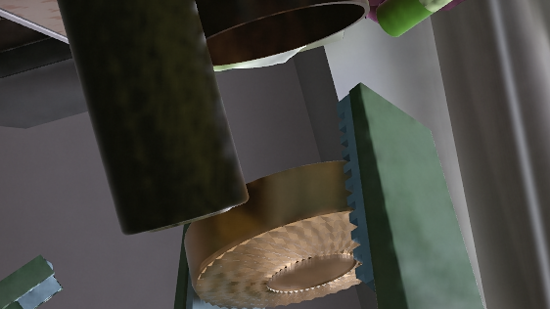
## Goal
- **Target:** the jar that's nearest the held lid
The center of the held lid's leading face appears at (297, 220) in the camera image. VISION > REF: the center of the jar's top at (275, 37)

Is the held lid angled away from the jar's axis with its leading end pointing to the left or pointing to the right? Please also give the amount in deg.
left, 1.0°
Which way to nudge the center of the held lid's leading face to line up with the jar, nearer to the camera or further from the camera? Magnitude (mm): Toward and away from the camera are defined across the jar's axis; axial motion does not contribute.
nearer, 0.3 mm
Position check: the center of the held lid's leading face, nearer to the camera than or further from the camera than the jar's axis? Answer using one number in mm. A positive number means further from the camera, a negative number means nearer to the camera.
+0.3
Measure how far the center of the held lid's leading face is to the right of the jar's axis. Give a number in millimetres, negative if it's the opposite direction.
-6.5
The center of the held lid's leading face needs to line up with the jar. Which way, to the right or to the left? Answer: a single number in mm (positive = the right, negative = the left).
+6.5
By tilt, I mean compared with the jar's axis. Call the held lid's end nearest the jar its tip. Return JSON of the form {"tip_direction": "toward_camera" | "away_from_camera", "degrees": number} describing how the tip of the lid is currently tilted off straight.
{"tip_direction": "away_from_camera", "degrees": 27.9}
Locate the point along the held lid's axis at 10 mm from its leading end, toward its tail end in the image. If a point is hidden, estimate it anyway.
(308, 258)
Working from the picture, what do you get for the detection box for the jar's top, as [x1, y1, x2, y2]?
[180, 1, 370, 66]
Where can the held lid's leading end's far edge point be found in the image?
(310, 256)
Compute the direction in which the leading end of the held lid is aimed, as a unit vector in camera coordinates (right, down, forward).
[-0.25, -0.86, 0.45]
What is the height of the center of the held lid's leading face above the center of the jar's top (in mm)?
43.8 mm
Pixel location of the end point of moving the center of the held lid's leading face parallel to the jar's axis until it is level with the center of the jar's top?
(249, 44)
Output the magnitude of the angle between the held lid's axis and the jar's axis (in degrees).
27.9°
